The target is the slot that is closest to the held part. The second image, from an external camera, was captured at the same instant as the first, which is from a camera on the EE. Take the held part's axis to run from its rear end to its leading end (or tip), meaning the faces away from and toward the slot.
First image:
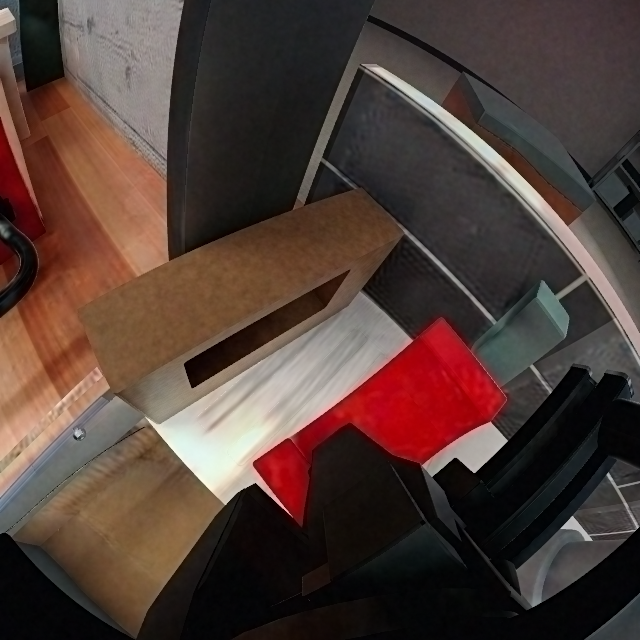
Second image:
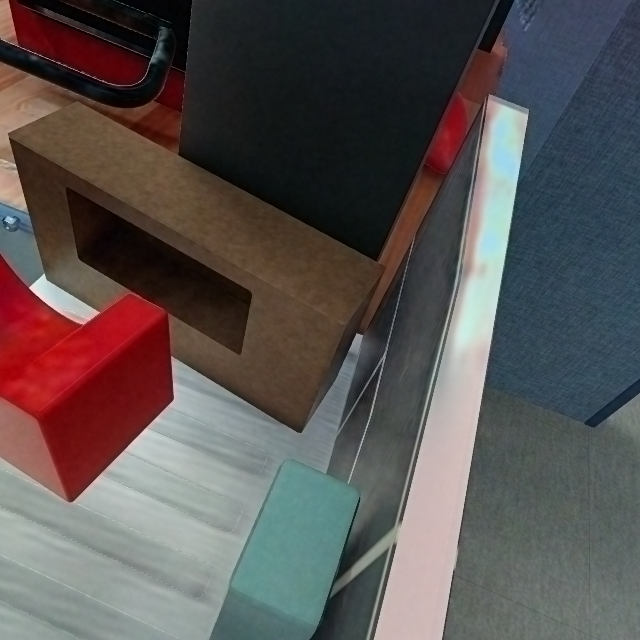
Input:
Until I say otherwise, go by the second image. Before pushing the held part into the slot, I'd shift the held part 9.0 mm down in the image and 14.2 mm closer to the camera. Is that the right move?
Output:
No. That move goes the wrong way. Tilt the held part's rear end 3.2 degrees down in the image and 2.9 degrees farther from the camera, pivoting on its leading end. Twist it 7.0 degrees clockwise, as seen from its rear end. Shift the held part 9.0 mm down in the image and 14.2 mm farther from the camera. Then guide it straight in.
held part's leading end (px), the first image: (347, 394)
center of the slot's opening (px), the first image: (269, 329)
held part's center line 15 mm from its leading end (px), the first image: (381, 437)
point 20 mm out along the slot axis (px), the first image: (306, 378)
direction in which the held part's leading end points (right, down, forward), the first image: [-0.61, -0.75, 0.25]
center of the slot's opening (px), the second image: (156, 274)
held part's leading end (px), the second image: (64, 300)
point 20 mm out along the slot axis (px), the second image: (106, 316)
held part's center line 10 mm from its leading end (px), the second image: (26, 326)
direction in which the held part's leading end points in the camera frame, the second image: [0.46, -0.56, 0.69]
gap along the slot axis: 31.2 mm
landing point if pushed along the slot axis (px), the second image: (155, 230)
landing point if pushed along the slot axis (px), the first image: (279, 305)
